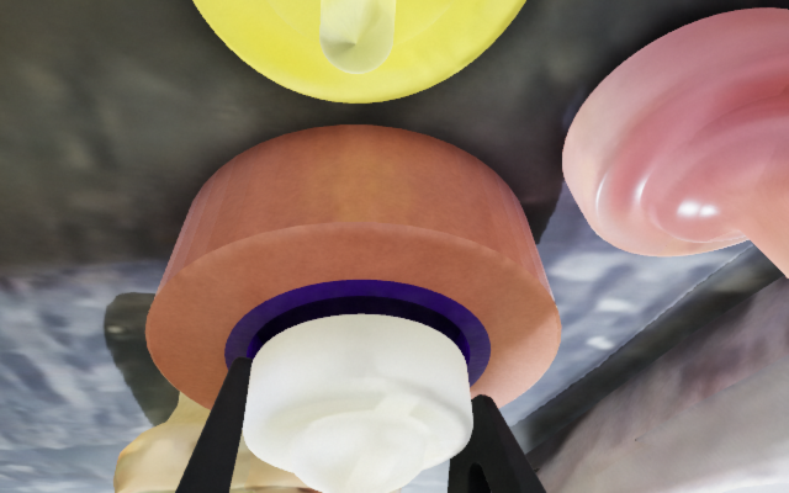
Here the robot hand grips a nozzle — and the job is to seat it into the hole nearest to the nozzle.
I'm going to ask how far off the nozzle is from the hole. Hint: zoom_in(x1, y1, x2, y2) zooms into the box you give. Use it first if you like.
zoom_in(200, 53, 640, 493)
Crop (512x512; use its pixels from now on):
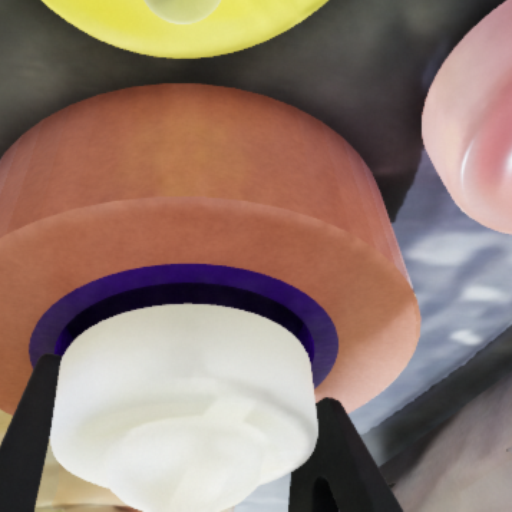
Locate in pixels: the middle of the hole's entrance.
(185, 365)
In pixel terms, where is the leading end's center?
(185, 375)
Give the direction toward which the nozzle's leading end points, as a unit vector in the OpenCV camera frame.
[-0.04, -0.73, 0.68]
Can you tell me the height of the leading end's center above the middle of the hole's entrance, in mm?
1.0 mm
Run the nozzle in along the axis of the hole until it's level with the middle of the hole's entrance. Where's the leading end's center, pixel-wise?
(185, 370)
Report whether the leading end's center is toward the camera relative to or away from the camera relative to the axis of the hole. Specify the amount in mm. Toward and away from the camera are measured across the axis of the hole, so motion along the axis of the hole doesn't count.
away, 2.6 mm
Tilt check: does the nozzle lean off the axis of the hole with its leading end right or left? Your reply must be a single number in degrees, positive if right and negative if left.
0
